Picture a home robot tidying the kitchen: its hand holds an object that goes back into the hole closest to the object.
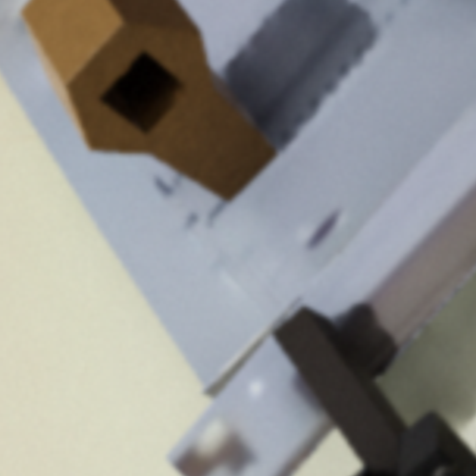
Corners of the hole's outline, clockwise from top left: (143, 50), (190, 88), (146, 134), (98, 99)
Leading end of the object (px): (299, 323)
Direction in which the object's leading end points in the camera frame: [-0.54, -0.78, 0.32]
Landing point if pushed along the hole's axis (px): (154, 106)
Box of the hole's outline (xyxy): [98, 50, 190, 134]
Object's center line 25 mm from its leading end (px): (377, 436)
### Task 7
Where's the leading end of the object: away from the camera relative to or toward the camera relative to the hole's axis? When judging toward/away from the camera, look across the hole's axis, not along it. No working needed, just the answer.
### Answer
Away
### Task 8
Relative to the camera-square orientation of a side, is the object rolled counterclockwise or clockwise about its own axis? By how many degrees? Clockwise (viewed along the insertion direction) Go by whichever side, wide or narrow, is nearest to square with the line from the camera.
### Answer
Counterclockwise, 16°
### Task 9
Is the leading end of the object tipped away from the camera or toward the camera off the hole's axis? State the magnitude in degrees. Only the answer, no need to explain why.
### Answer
Toward, 9°
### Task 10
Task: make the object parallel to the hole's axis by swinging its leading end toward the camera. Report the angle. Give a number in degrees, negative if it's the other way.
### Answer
-9
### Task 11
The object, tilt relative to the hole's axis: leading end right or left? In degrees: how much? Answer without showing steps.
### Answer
Left, 1°
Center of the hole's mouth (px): (145, 93)
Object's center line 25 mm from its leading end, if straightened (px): (369, 429)
